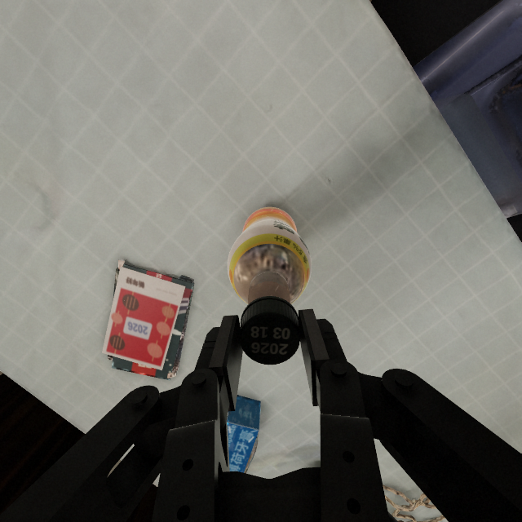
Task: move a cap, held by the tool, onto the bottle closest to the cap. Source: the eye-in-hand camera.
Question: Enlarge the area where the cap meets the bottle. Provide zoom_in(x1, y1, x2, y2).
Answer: zoom_in(220, 270, 320, 370)
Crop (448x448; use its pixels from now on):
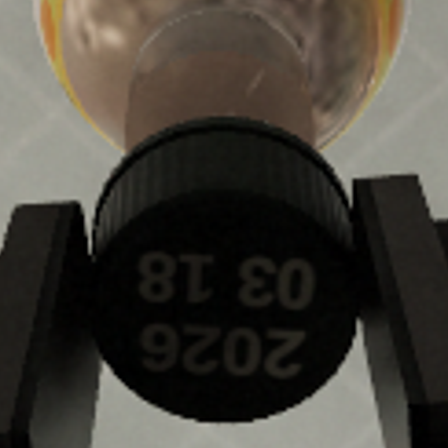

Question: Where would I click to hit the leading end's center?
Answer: [223, 232]

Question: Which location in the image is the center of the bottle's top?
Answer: [219, 138]

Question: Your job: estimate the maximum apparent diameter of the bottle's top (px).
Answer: 191 px

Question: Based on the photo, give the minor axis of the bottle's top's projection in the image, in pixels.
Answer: 171 px

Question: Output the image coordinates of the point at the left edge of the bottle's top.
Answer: [123, 138]

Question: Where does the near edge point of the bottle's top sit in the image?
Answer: [219, 49]

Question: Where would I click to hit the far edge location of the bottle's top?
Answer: [219, 223]

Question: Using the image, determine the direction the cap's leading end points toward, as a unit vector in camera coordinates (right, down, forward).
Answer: [0.03, -0.31, 0.95]

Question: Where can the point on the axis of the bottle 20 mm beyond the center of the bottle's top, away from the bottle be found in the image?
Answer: [219, 215]

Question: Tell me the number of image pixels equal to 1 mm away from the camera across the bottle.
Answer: 6.9

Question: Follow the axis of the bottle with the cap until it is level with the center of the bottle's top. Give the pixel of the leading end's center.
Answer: [222, 160]

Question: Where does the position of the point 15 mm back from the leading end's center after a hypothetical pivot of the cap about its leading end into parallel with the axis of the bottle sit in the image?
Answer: [223, 305]

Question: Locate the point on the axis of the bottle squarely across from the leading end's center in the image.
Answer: [219, 208]

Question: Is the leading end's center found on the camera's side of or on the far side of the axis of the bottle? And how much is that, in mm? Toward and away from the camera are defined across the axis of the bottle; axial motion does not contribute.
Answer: Far side, 3.2 mm

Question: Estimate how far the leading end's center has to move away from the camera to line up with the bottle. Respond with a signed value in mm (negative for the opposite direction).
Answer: -3.2
